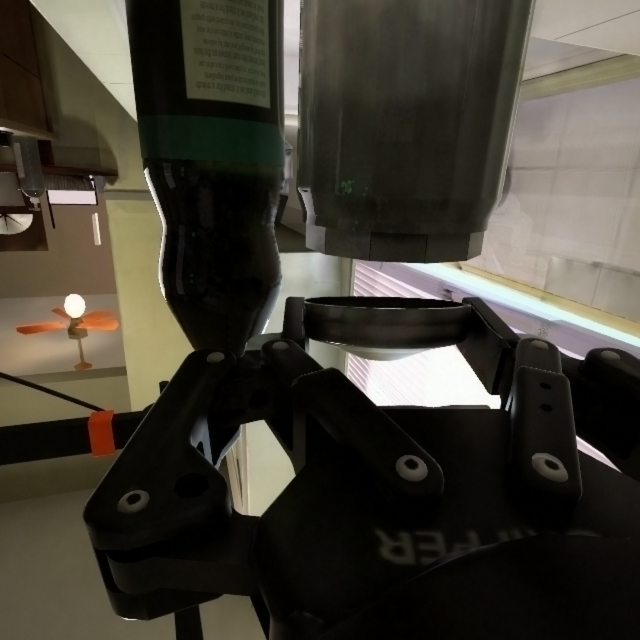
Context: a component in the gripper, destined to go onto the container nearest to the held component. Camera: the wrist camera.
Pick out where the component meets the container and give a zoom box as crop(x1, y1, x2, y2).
crop(240, 170, 520, 450)
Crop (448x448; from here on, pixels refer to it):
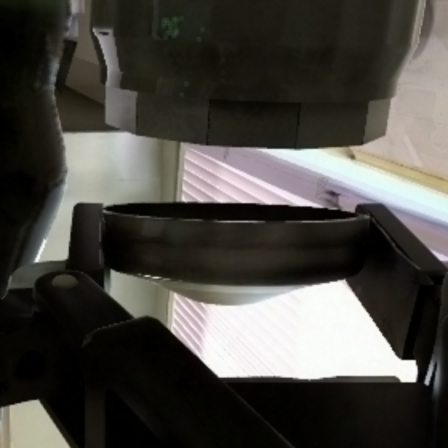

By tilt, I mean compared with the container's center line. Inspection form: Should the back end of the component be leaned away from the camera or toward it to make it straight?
The back end should be leaned 12° away from the camera.

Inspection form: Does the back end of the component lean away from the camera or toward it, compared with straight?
The back end leans 12° toward the camera.

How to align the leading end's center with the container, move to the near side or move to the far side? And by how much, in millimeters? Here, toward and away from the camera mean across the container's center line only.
Unclear from this view: probably between 13.0 mm to the near side and 2.0 mm to the near side. I'd look again from closer, or from another side.

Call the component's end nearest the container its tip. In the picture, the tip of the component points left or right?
left

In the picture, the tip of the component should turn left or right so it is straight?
right

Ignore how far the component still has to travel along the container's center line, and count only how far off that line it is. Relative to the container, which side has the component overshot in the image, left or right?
Left

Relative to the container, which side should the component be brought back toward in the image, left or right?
Right
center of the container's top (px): (240, 125)
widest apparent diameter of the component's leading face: 276 px
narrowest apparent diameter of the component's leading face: 20 px
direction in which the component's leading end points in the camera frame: [0.02, -0.99, -0.12]
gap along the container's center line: 23.1 mm
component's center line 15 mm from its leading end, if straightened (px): (222, 265)
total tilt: 12°
